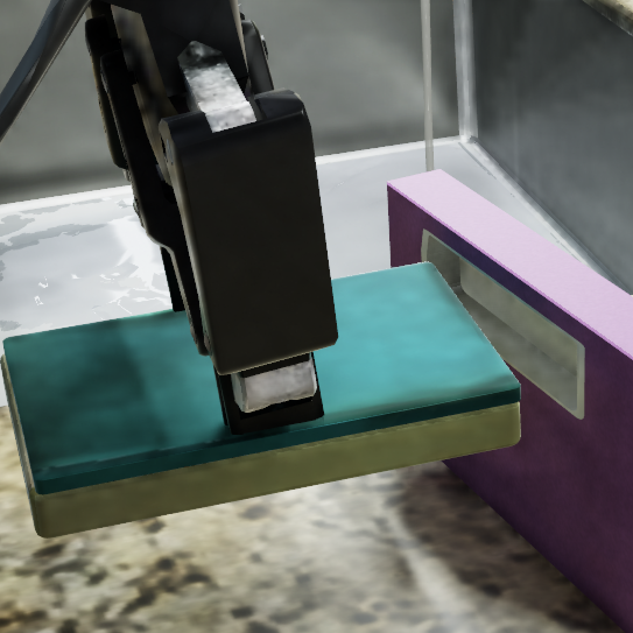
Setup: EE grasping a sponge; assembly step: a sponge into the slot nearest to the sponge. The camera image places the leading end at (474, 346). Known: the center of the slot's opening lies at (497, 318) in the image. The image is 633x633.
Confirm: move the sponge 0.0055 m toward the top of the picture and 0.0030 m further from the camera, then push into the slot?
No. Tilt the sponge's rear end 4° toward the bottom of the picture and 10° nearer to the camera, pivoting on its leading end. Then make that move, and guide it straight in.
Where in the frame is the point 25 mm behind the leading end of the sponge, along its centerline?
(379, 364)
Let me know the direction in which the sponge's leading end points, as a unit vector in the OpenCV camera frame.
[0.96, -0.18, 0.20]
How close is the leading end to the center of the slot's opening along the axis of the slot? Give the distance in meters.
0.0096 m
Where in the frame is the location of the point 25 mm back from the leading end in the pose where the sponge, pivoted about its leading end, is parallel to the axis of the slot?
(386, 370)
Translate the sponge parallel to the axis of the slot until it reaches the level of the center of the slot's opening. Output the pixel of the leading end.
(507, 337)
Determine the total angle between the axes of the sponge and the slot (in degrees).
11°
